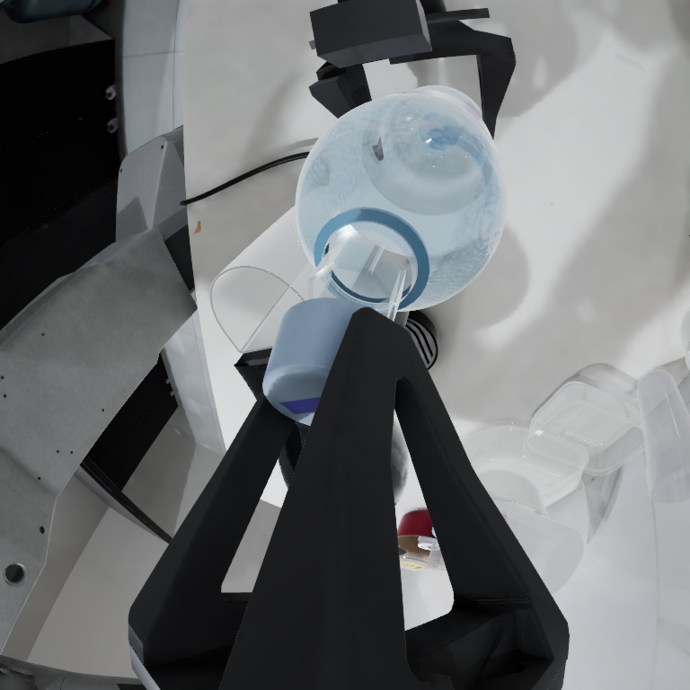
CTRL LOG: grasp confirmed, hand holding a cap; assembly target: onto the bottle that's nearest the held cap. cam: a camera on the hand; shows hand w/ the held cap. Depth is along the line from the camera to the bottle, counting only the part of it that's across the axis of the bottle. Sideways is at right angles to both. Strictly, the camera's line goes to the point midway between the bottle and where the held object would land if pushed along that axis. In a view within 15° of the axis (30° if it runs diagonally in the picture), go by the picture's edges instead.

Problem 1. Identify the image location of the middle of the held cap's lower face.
(338, 340)
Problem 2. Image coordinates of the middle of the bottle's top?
(349, 303)
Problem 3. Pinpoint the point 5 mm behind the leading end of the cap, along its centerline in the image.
(334, 357)
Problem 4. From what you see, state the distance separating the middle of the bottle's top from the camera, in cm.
8.4 cm
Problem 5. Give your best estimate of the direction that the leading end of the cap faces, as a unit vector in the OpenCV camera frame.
[0.15, -0.79, 0.60]
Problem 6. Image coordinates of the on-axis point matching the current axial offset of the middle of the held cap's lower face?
(342, 318)
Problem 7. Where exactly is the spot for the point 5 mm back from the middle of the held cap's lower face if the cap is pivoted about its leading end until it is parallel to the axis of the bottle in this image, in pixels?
(331, 354)
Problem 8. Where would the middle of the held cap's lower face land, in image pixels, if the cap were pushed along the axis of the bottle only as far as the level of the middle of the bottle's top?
(345, 325)
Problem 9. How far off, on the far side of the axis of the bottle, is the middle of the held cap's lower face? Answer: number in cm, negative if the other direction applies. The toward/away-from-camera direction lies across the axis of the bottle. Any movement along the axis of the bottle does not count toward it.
0.70
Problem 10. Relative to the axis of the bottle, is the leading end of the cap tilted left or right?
left
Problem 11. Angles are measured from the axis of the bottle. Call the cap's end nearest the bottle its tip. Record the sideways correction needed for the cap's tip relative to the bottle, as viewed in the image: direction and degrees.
Right, 11.4°
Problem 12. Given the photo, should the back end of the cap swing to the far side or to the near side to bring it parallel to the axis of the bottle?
near side
